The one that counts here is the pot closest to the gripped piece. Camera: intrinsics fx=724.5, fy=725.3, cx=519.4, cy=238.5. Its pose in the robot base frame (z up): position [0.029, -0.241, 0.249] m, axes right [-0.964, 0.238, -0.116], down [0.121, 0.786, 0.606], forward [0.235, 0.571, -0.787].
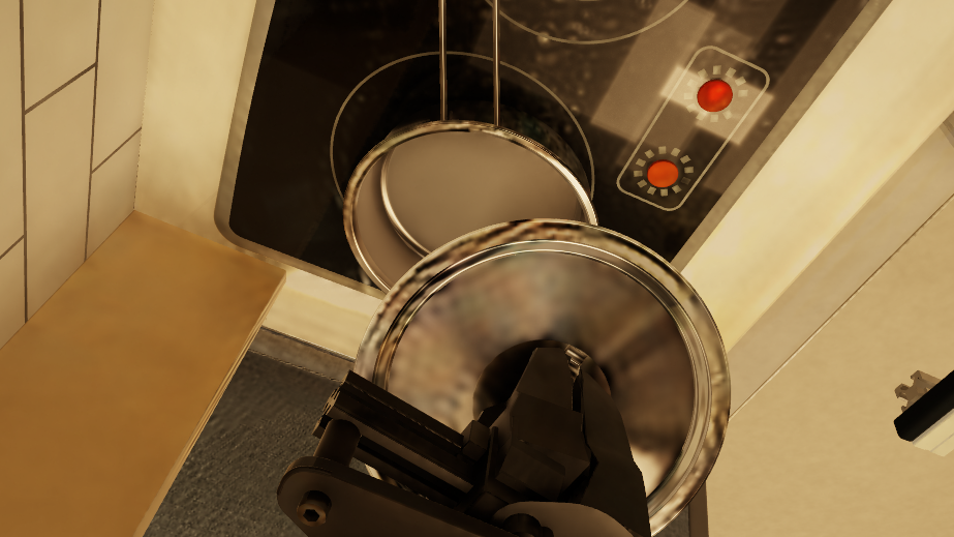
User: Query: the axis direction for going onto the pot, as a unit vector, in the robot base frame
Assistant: [0.00, 0.00, -1.00]

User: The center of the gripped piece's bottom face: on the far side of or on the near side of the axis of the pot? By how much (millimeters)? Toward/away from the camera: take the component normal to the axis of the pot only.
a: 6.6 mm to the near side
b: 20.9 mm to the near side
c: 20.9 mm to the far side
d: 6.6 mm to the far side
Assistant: b

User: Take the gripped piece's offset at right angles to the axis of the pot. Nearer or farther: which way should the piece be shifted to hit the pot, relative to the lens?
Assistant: Farther

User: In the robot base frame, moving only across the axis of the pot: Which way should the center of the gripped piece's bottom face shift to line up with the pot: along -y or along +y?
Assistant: +y

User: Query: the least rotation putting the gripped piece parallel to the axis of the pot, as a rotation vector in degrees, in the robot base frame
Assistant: [-23, 13, 0]

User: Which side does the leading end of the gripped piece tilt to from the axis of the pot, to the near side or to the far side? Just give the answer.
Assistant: Far side

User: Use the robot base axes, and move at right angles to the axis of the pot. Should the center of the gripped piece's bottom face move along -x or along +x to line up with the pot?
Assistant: +x

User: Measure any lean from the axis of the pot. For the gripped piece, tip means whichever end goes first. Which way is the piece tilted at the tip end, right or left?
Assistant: Left

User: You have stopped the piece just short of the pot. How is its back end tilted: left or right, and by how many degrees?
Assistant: Right, 3°

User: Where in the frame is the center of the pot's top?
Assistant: (469, 237)

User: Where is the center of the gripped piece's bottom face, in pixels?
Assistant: (541, 401)

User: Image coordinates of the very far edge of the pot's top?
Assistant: (455, 328)

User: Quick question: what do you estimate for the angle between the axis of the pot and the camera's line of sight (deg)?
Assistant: 39

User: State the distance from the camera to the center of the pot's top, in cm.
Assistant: 27.6 cm

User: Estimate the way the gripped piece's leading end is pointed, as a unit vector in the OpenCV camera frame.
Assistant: [-0.02, -0.21, 0.98]

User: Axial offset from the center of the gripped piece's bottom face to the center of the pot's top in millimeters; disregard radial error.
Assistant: 88.0 mm

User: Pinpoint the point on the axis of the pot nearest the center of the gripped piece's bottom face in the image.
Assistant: (416, 424)

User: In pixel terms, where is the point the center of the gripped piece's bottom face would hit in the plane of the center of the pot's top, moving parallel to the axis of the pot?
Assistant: (563, 211)
